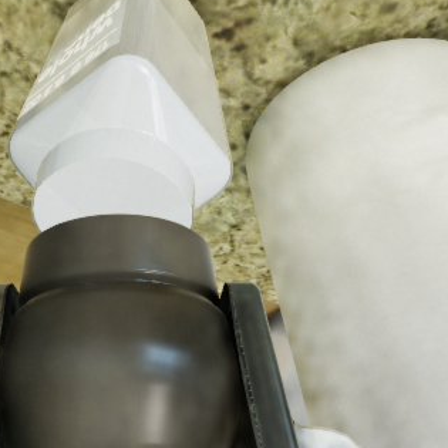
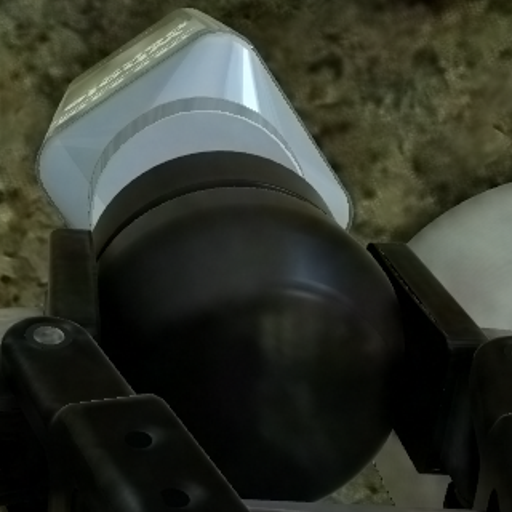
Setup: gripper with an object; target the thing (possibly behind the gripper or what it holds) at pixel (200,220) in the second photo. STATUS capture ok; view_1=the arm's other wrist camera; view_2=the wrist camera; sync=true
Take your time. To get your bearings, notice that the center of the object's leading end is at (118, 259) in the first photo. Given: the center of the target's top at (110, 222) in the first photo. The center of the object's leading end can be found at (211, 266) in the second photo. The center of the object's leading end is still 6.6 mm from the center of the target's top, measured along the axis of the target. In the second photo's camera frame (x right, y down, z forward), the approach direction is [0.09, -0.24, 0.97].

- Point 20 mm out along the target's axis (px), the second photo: (209, 250)
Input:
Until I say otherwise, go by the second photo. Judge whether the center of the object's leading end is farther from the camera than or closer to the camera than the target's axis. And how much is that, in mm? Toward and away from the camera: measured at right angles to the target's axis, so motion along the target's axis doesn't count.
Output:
Farther, 7.3 mm
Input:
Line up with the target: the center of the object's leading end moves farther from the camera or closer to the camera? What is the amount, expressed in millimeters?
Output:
Closer, 7.3 mm
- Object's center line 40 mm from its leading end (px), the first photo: (120, 446)
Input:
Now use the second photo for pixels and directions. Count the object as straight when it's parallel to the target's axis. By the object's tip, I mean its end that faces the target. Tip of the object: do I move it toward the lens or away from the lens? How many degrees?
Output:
Away from the lens, 14°
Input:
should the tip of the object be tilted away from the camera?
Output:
yes
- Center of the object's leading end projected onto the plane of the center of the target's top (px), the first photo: (120, 239)
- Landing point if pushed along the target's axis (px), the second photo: (208, 255)
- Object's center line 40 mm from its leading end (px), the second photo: (250, 403)
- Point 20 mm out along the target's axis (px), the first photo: (102, 289)
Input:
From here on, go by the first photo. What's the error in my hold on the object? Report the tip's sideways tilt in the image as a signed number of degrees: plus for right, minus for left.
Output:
-6°
